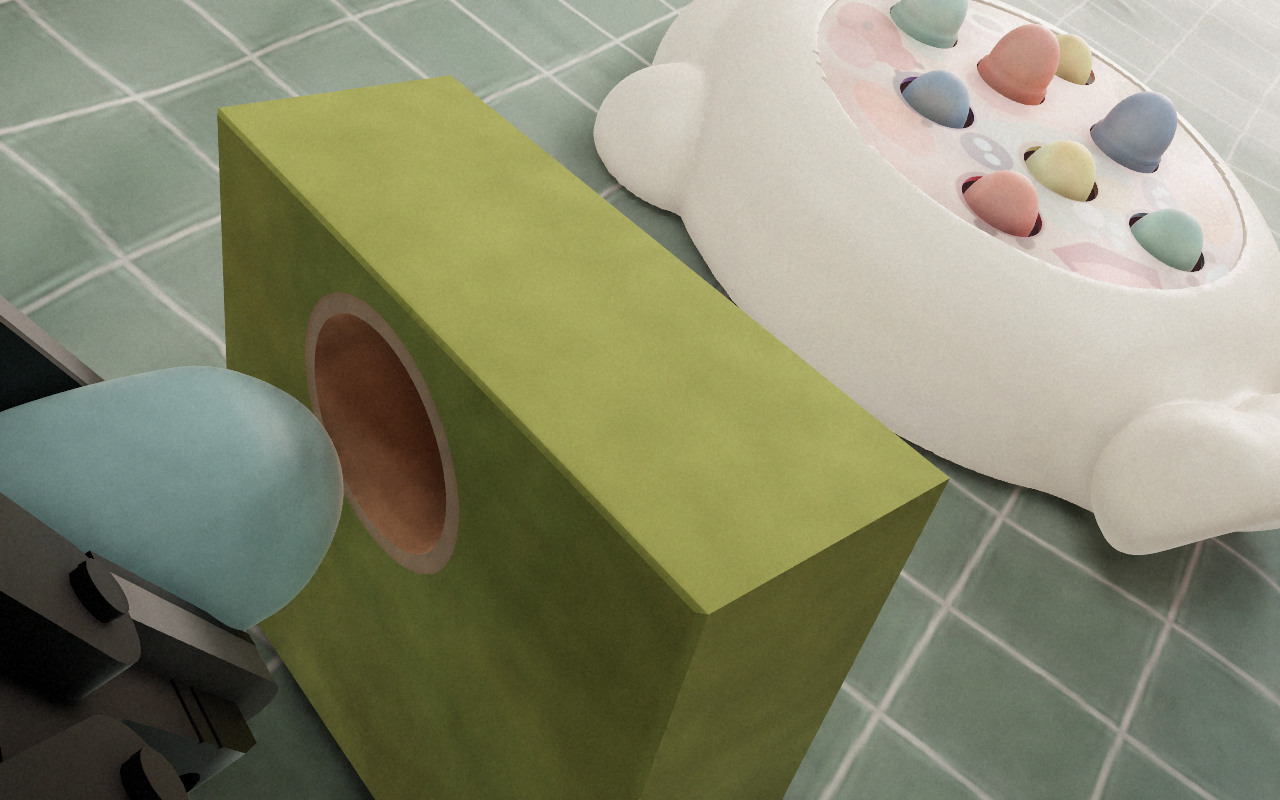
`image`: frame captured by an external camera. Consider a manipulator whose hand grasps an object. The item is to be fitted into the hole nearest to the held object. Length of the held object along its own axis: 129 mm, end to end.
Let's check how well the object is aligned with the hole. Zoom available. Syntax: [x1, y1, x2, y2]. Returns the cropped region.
[0, 140, 660, 800]
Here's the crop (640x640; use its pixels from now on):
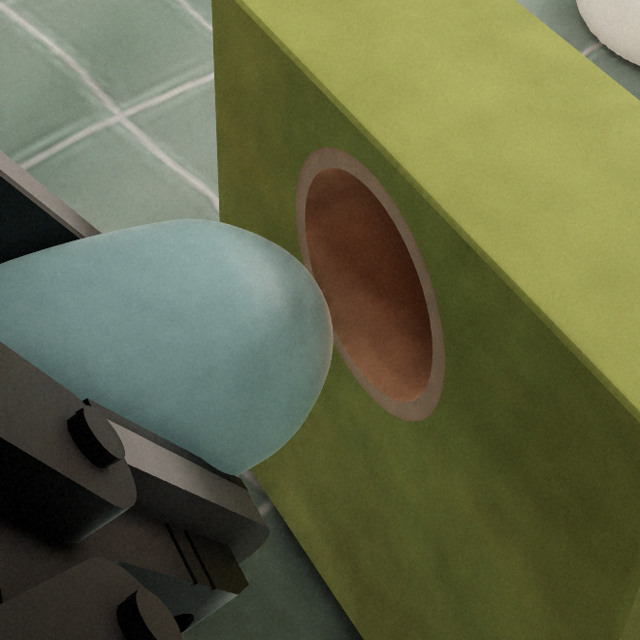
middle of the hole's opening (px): (364, 286)
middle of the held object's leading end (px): (319, 303)
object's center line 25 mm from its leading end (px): (113, 377)
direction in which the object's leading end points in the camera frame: [0.76, -0.30, 0.58]
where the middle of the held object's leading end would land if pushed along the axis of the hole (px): (372, 284)
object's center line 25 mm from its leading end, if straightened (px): (113, 375)

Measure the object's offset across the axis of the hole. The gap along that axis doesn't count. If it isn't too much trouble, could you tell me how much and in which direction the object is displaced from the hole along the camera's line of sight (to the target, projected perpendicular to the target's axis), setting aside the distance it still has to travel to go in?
3 mm toward the camera

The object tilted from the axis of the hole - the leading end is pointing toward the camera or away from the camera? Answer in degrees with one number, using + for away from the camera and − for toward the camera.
-1
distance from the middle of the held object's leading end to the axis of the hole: 3 mm
